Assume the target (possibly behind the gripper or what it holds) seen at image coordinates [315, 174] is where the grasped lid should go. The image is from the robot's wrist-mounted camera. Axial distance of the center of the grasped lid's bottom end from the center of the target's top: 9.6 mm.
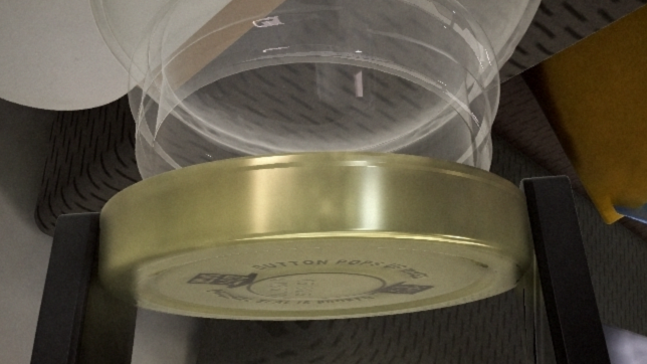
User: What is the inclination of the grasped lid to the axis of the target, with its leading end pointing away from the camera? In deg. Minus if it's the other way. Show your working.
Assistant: If it were straight, the grasped lid would be seen about 59° from end-on
It's seen about 75° from end-on
Its tail end leans 75 - 59 = 16° away from the camera, so its leading end points toward the camera
=> -16

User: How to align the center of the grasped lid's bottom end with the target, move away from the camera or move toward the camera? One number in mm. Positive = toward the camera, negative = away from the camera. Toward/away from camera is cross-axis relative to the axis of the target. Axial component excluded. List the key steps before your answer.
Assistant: Leading end at (316, 222), target at (315, 174)
Gap along the axis ≈ 9.6 mm
Pushed straight on, it lands at (316, 173)
Its miss has a component of 1.7 px toward the camera
Scale that way ≈ 3.44 px/mm
Offset = 1.7 / 3.44 = 0.5 mm
=> -0.5

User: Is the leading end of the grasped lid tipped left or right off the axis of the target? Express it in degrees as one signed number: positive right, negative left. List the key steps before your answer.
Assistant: Leading end at (316, 222)
10 mm back along its center line: (318, 284)
If it were straight, that would be at (316, 278)
The difference has a component of 2.1 px right
At about 6.51 px/mm, that's 2.1 / 6.51 = 0.3 mm
Its tail end leans asin(0.3 / 10) = 2° that way, so its leading end points left
=> -2
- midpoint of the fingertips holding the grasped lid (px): (316, 198)
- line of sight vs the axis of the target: 55°
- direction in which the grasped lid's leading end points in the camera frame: [-0.04, -0.96, 0.28]
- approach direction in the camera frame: [-0.02, -0.85, 0.53]
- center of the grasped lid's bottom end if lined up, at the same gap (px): (315, 224)
